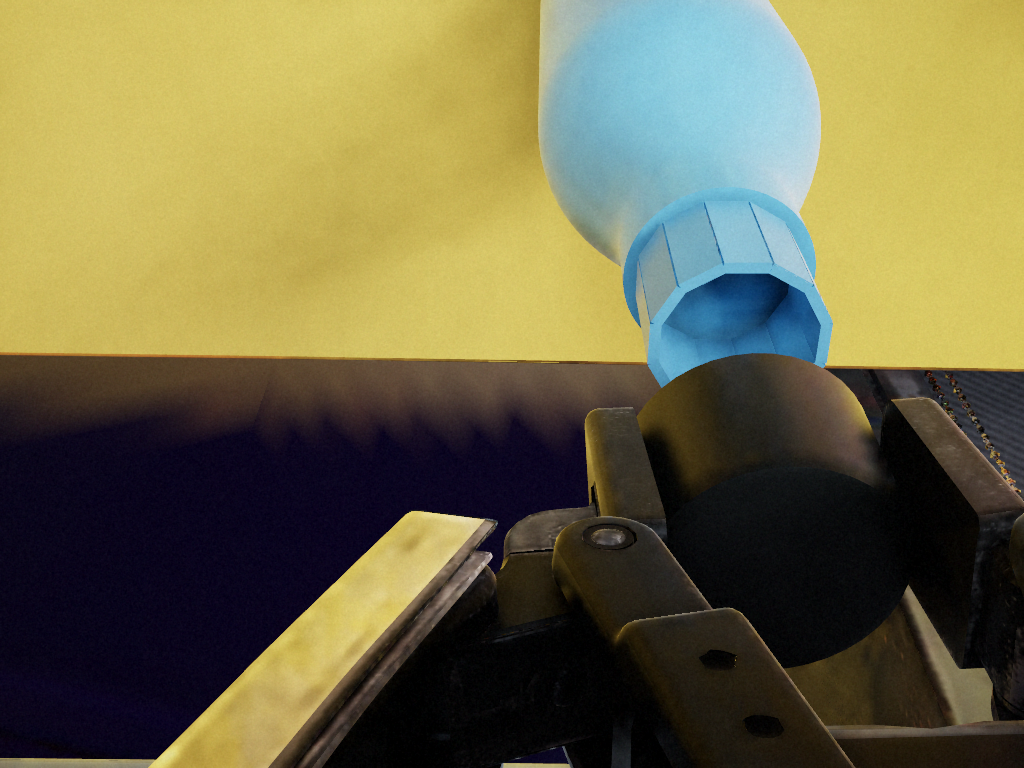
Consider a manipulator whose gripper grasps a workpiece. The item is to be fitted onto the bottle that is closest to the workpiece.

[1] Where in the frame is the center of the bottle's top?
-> (739, 344)
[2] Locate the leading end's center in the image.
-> (745, 457)
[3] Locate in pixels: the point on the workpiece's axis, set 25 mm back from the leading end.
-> (777, 567)
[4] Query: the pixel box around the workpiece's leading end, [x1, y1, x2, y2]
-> [623, 353, 869, 551]
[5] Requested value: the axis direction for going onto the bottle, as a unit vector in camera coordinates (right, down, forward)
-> [0.01, -0.54, 0.84]
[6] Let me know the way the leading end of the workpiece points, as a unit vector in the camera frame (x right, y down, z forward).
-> [0.00, -0.53, 0.85]
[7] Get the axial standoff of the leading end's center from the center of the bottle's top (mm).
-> 29 mm
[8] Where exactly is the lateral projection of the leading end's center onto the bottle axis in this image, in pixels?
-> (769, 441)
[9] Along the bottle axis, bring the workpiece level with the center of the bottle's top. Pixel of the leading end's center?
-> (718, 359)
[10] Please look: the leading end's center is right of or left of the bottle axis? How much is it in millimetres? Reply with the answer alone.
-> left, 4 mm
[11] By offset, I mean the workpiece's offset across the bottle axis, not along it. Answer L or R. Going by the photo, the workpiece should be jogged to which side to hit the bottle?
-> R
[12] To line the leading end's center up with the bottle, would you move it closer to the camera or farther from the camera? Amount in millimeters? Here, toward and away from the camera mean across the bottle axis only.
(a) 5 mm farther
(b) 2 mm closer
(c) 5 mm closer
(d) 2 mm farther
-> b
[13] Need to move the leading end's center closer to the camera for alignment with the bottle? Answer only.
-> yes
